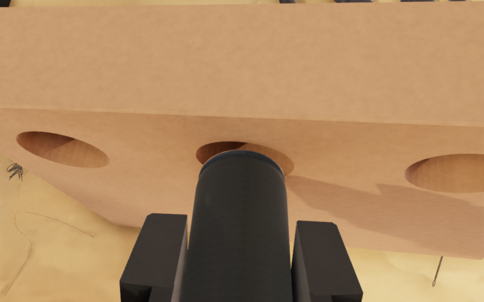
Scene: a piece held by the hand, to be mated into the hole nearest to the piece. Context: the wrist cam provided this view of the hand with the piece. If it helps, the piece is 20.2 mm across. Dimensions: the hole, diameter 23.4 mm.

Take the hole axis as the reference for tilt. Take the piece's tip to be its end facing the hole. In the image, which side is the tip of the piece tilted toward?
Left
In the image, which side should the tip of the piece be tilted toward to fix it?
Right
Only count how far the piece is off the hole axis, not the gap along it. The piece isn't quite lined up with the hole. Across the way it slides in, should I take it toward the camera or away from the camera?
away
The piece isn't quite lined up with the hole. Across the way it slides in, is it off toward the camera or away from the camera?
toward
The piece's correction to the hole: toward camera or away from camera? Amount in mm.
Away from camera, 1.9 mm.
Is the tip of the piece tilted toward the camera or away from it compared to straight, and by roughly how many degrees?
Away from the camera, 23.6°
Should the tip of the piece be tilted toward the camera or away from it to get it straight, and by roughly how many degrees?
Toward the camera, 23.6°
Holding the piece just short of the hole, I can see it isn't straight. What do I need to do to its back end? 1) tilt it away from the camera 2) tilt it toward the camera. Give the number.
1
